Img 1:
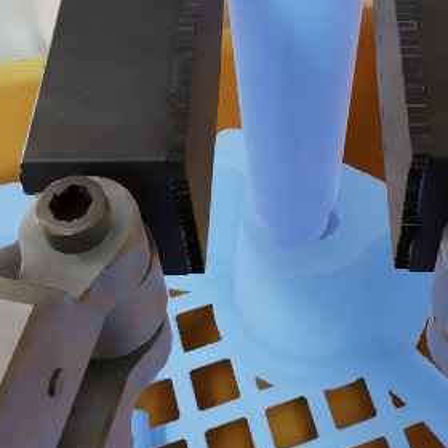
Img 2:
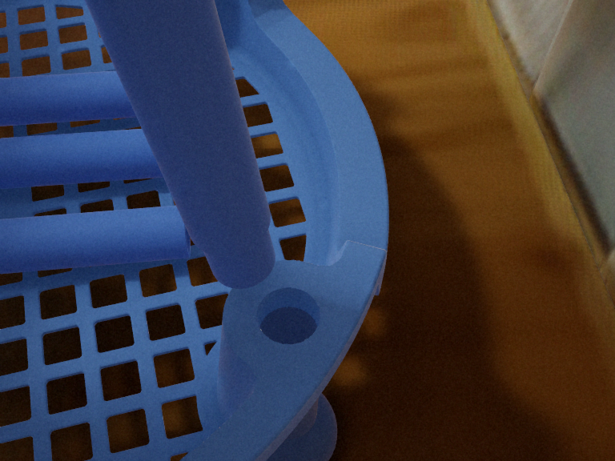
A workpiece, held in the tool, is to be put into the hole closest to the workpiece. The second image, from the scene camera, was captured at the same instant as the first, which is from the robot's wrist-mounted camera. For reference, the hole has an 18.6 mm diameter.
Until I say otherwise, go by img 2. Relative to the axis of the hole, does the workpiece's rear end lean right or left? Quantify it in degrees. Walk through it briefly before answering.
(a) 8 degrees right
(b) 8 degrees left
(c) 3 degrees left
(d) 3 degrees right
Bottom at [243, 262]
50 mm back along its center line: [202, 144]
If it were straight, that would be at [232, 141]
The difference has a component of 30.3 px left
At about 4.59 px/mm, that's 30.3 / 4.59 = 6.6 mm
Its rear end leans asin(6.6 / 50) = 8° that way, so its bottom points right
So: b
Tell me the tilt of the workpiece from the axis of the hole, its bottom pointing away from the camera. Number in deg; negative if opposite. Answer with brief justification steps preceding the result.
Bottom at [243, 262]
50 mm back along its center line: [202, 144]
If it were straight, that would be at [232, 141]
The difference has a component of 1.0 px closer to the camera
At about 3.44 px/mm, that's 1.0 / 3.44 = 0.3 mm
Its rear end leans asin(0.3 / 50) = 0° that way
So: 0
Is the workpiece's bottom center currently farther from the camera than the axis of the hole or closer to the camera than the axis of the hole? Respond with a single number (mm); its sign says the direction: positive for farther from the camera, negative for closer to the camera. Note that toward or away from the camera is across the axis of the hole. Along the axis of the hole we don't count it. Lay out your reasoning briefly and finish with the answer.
Img 2: bottom at [243, 262], hole at [288, 315]
Img 1: bottom at [293, 216], hole at [309, 210]
Let g be the gap along the axis, d the offset away from img 2's camera, and s the offset to the right in img 2
s ≈ -12.1 mm
In img 2 it looks 14.5 mm out along the axis: 0.47 g + 0.88 d + 0.05 s = 14.5
In img 1 it looks -4.2 mm across the axis (right is positive): -0.99 d - 0.13 s = -4.2
Solving: g = 21.2 mm, d = 5.8 mm
So: +5.8
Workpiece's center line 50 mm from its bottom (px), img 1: [294, 134]
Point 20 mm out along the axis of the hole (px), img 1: [309, 176]
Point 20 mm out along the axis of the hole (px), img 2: [288, 280]
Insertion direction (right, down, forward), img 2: [-0.02, 0.57, 0.82]
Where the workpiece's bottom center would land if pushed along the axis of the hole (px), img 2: [247, 300]
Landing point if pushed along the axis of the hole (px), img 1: [294, 252]
